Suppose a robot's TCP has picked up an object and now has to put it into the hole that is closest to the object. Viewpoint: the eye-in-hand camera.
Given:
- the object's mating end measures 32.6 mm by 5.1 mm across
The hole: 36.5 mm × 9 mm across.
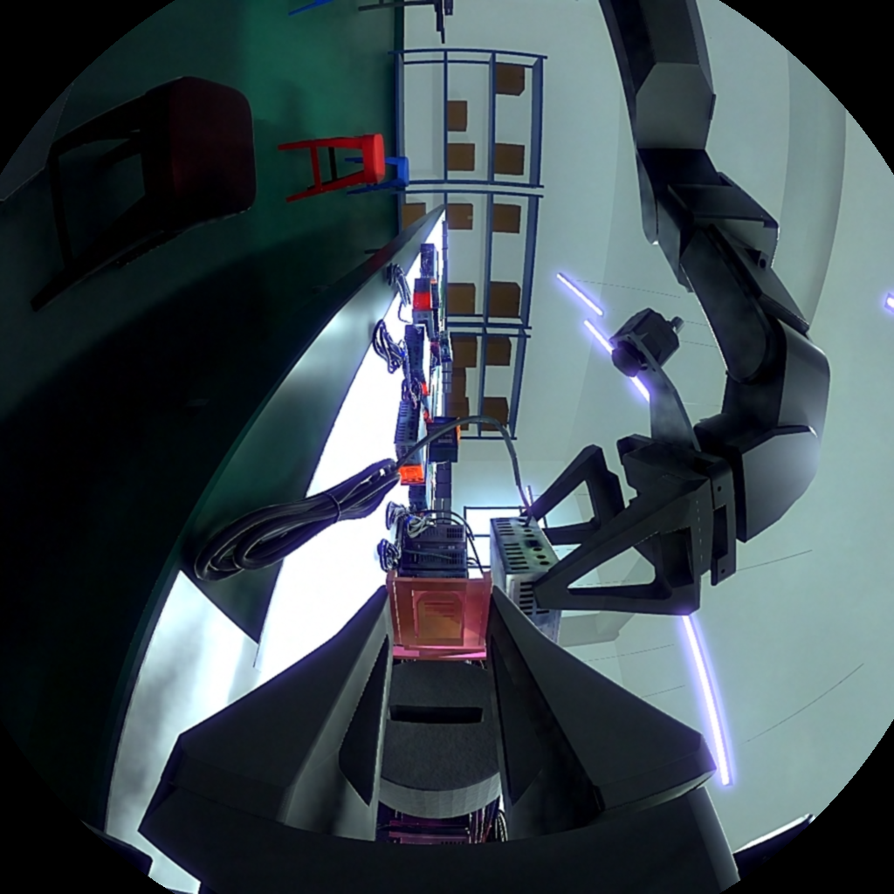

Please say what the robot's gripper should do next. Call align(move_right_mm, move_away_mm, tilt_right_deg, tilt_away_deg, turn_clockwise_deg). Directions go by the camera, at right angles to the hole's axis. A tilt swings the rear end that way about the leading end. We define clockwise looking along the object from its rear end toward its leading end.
align(-2.0, 0.2, 0, 11, 0)
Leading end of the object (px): [440, 655]
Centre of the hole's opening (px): [435, 715]
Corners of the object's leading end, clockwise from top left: [391, 649], [489, 650], [490, 660], [390, 658]
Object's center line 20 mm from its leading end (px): [439, 616]
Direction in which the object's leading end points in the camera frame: [0.00, 0.94, 0.34]
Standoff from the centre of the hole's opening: 33.3 mm
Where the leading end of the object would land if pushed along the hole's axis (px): [440, 715]
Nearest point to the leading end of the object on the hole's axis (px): [434, 655]
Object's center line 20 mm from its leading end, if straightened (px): [440, 608]
